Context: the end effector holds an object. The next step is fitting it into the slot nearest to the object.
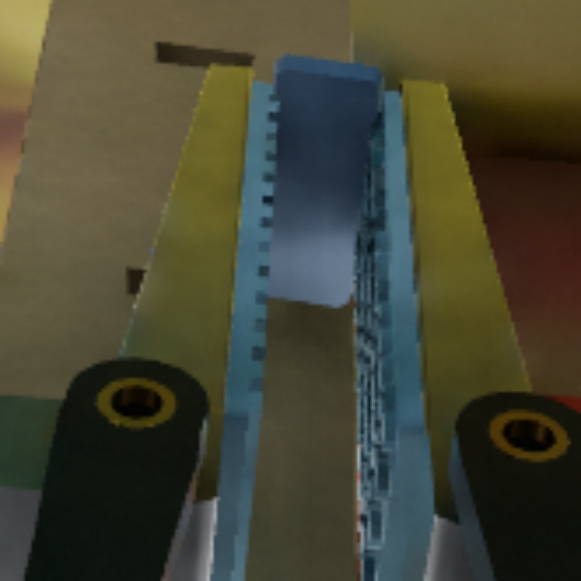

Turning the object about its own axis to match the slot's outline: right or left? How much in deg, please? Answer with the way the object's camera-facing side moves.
right, 6°
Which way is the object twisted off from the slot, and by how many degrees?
Clockwise, 6°
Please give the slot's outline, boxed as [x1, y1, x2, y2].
[127, 267, 241, 307]
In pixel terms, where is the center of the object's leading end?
[300, 297]
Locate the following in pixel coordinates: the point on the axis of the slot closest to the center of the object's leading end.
[191, 243]
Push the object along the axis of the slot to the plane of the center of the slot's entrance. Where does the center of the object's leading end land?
[290, 342]
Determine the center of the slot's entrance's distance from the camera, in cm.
23.1 cm
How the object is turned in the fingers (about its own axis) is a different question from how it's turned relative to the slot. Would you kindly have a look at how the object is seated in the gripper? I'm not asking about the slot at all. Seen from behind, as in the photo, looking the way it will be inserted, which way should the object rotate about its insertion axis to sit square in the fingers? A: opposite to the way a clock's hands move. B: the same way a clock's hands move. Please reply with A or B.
A
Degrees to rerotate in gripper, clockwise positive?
-4°
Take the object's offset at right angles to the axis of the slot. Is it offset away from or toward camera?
Toward
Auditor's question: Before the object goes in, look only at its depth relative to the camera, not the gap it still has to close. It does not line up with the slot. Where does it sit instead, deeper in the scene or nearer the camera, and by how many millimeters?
Nearer the camera, 5.4 mm
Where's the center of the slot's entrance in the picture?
[183, 288]
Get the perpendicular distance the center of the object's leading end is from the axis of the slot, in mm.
15.1 mm
